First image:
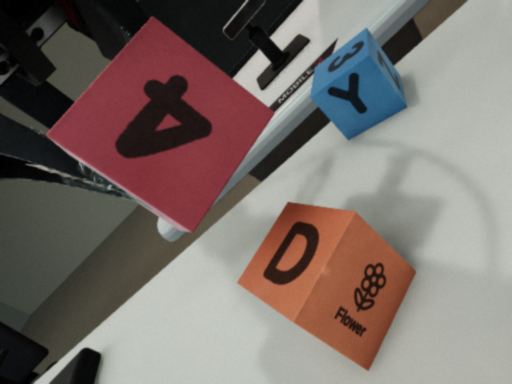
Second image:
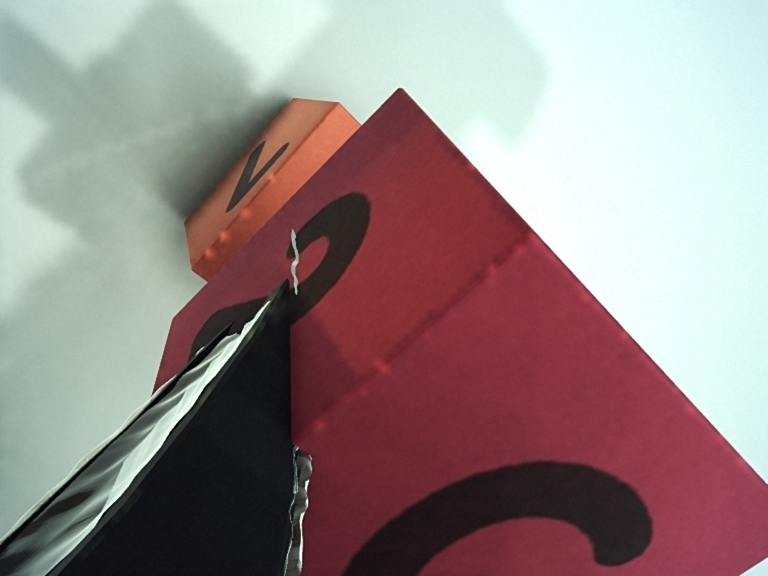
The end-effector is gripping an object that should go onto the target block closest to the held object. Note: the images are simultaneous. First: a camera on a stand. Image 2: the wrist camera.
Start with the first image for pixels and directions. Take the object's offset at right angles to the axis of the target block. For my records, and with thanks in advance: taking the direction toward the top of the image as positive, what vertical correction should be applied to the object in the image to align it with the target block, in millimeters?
-5.6 mm
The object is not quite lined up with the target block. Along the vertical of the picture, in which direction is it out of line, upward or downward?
Upward
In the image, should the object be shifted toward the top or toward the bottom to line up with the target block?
Toward the bottom
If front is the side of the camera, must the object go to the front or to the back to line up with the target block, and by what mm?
To the front, 1.6 mm.
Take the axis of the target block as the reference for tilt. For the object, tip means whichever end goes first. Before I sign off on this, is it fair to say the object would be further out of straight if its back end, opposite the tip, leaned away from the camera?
Yes
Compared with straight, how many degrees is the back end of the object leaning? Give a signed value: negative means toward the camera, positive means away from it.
+14°
